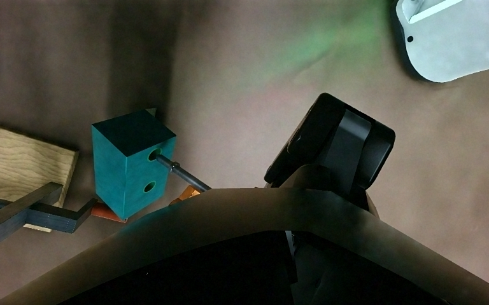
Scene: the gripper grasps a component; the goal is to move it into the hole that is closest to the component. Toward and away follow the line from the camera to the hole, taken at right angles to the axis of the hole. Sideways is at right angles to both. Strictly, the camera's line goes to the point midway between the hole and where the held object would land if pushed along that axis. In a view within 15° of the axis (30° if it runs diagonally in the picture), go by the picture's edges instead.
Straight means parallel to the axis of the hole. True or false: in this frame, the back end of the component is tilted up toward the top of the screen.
True
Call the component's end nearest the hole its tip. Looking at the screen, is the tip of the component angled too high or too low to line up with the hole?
Too low
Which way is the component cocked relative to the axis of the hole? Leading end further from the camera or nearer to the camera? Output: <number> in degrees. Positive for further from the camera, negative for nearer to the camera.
5.8
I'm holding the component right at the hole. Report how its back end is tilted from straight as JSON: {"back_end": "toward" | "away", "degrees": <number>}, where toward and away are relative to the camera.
{"back_end": "toward", "degrees": 5.8}
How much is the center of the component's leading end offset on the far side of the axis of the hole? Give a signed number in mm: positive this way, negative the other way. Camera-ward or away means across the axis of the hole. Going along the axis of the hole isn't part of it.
-3.6
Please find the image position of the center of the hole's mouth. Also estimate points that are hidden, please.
(154, 154)
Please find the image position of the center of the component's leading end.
(157, 156)
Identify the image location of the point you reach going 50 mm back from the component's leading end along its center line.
(200, 185)
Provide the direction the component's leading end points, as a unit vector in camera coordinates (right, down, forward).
[-0.82, -0.48, 0.33]
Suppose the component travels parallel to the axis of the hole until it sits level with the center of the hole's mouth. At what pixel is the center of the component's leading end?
(153, 152)
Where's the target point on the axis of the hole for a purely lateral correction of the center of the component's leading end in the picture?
(158, 158)
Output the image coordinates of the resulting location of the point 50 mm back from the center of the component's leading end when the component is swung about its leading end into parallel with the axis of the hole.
(198, 192)
